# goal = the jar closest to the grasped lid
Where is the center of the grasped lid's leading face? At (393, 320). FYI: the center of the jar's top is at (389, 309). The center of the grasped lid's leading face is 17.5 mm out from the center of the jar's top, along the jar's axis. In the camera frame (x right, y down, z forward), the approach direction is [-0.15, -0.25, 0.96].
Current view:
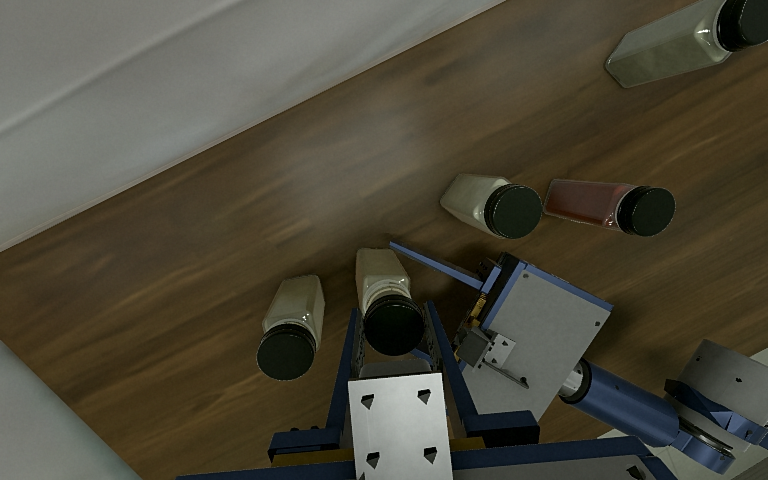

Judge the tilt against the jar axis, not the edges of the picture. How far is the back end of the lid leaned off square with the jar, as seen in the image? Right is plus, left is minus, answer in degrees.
-7°
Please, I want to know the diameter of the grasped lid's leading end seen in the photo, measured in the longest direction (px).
59
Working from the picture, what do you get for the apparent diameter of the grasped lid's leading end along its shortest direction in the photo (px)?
52
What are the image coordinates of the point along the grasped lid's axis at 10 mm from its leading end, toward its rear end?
(394, 328)
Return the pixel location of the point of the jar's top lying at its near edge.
(382, 289)
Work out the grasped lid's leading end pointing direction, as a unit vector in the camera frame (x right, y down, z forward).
[-0.02, -0.27, 0.96]
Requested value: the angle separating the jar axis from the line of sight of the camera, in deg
30
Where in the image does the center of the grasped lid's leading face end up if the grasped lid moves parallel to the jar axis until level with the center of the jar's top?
(389, 308)
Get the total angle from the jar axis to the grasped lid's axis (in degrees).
7
